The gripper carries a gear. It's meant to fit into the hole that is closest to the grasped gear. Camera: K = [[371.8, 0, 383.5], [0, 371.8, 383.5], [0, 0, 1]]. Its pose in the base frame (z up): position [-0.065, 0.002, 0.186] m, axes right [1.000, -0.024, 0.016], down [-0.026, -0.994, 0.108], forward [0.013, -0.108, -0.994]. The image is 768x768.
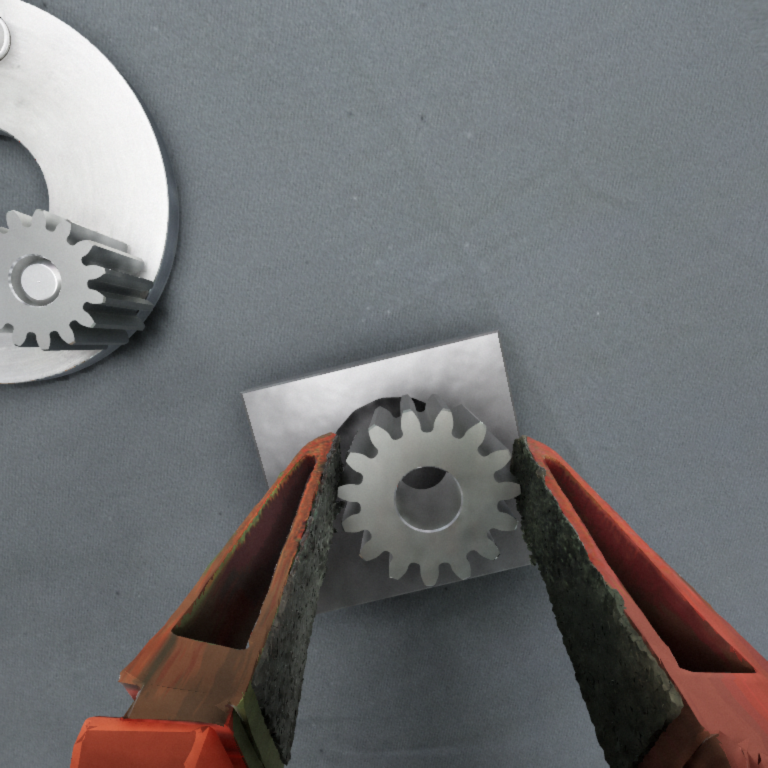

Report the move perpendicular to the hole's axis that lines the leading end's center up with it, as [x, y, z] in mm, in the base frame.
[-6.5, -4.9, 0.0]

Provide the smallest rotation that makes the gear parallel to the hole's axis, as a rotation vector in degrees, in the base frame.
[0, 3, 0]

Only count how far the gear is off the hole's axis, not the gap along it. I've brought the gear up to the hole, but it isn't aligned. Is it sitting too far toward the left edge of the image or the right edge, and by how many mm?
The right edge, 7.4 mm

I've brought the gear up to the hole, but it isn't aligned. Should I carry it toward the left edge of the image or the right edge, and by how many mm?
The left edge, 7.4 mm

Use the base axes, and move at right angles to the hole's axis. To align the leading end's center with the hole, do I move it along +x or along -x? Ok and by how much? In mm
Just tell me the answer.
6.5 mm -x

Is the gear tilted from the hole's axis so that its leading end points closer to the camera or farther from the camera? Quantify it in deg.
0.8° farther

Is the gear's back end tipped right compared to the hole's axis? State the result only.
no

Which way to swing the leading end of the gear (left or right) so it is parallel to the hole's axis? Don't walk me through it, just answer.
left

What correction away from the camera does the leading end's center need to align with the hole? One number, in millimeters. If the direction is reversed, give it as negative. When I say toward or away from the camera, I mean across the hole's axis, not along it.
3.4

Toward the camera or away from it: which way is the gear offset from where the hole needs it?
Toward
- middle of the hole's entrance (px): (397, 464)
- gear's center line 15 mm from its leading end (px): (425, 482)
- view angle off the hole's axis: 18.6°
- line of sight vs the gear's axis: 18.6°
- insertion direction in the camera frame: [-0.02, -0.11, 0.99]
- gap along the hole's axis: 15.1 mm
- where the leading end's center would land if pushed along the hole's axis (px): (416, 449)
